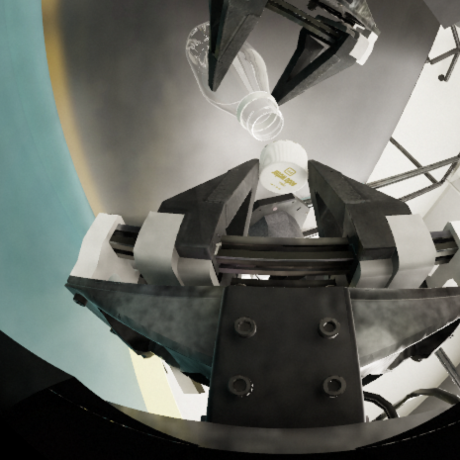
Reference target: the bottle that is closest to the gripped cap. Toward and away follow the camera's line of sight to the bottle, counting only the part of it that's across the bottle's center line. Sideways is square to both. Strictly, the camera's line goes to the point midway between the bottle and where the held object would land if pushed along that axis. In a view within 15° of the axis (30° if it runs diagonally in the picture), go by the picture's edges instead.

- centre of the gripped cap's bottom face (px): [283, 157]

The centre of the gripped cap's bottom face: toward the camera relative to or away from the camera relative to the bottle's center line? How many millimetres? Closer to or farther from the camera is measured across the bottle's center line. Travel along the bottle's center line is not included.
7.1 mm away

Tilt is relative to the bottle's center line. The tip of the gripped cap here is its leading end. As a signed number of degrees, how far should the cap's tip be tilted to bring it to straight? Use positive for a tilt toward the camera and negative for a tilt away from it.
+12°
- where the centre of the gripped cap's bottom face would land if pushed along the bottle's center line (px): [268, 135]
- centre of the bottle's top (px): [268, 126]

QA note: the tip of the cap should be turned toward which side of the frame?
Left

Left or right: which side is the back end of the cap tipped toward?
Left
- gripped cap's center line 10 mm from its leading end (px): [283, 168]
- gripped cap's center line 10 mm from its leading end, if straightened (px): [290, 168]
